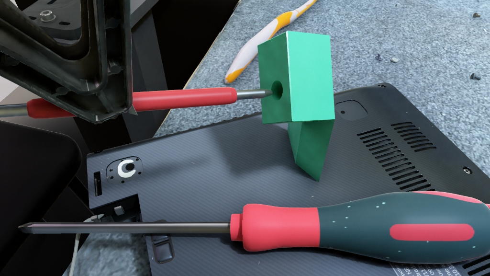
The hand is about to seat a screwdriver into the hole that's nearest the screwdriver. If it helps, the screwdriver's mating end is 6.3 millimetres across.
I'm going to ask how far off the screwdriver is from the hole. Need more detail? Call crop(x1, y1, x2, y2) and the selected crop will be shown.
crop(200, 30, 310, 140)
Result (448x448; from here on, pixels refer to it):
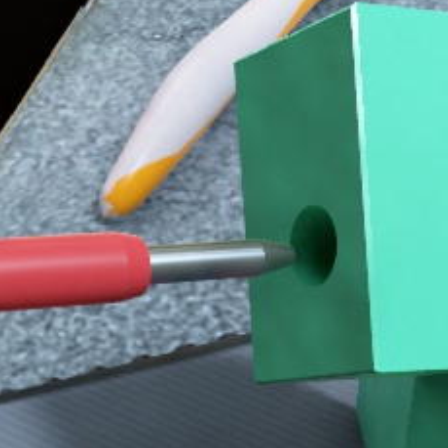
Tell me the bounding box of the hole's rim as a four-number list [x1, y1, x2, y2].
[289, 204, 337, 287]
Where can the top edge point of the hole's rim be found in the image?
[313, 204]
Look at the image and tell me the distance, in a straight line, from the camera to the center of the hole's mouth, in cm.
14.7 cm
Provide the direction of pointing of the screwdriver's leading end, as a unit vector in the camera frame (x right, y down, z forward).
[0.90, -0.11, 0.42]
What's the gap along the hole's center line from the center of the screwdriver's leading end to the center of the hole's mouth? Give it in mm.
5 mm
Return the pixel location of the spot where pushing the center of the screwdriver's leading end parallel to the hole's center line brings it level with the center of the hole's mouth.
[328, 255]
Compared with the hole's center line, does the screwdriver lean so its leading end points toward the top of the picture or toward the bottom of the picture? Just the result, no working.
up
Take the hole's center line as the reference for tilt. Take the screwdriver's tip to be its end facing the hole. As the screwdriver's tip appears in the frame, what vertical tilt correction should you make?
Tip tilted down
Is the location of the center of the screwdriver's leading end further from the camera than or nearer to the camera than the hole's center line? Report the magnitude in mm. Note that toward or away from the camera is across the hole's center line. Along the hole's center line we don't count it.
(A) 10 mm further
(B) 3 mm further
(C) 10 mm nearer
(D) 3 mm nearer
D
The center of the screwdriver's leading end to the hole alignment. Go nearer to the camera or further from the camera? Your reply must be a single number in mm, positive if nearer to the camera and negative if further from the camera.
-3
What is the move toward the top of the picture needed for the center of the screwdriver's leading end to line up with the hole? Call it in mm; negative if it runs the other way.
1
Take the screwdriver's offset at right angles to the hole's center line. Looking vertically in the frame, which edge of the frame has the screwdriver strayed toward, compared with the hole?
The bottom edge
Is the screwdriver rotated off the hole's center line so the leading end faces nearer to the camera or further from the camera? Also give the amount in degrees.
nearer, 4 deg
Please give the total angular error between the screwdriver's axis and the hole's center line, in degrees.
5 deg
